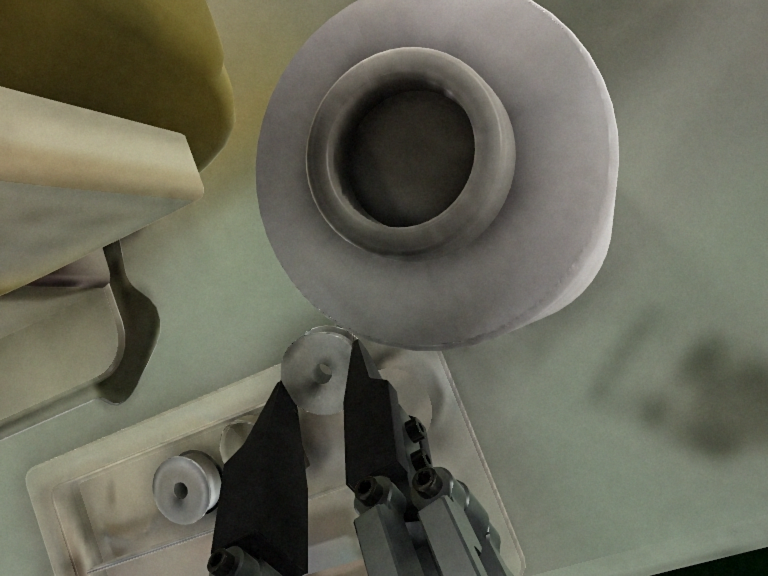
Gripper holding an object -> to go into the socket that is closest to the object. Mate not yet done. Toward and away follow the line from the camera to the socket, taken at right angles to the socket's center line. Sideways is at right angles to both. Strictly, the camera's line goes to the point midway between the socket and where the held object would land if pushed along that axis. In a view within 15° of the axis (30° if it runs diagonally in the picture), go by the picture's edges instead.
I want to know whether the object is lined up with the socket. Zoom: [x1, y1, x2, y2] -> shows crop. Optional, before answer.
[250, 210, 510, 470]
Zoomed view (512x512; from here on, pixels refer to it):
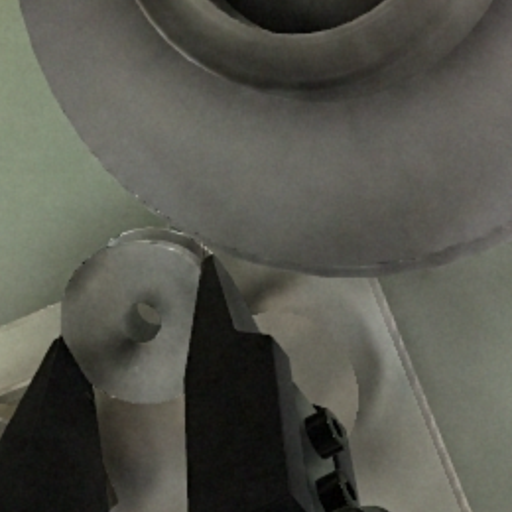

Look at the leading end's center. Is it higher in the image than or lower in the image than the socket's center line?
higher

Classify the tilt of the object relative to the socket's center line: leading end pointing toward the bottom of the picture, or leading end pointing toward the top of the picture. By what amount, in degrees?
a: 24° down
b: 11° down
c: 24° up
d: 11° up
d

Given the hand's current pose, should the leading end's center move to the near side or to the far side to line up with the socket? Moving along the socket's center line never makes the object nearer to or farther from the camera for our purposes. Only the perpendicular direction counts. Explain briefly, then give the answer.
Leading end at [156, 304], socket at [278, 393]
Gap along the axis ≈ 14.4 mm
Pushed straight in, it lands at [189, 293]
Its miss has a component of 38.7 px to the far side
Scale that way ≈ 5.48 px/mm
Offset = 38.7 / 5.48 = 7.1 mm
Answer: near side

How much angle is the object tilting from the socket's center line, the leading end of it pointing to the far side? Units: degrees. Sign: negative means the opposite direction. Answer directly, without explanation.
+5

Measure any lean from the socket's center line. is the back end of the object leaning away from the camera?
no

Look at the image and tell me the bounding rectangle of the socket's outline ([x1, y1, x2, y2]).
[202, 311, 358, 475]

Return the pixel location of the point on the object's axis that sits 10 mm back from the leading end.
[141, 322]

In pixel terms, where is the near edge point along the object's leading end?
[224, 269]

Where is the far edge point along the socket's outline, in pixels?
[209, 425]

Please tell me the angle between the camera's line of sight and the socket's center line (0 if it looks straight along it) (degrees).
21°

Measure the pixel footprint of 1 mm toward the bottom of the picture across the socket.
6.0

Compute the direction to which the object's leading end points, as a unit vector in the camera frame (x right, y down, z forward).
[0.14, -0.14, 0.98]

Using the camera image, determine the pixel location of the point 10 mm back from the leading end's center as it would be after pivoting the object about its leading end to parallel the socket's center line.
[130, 313]
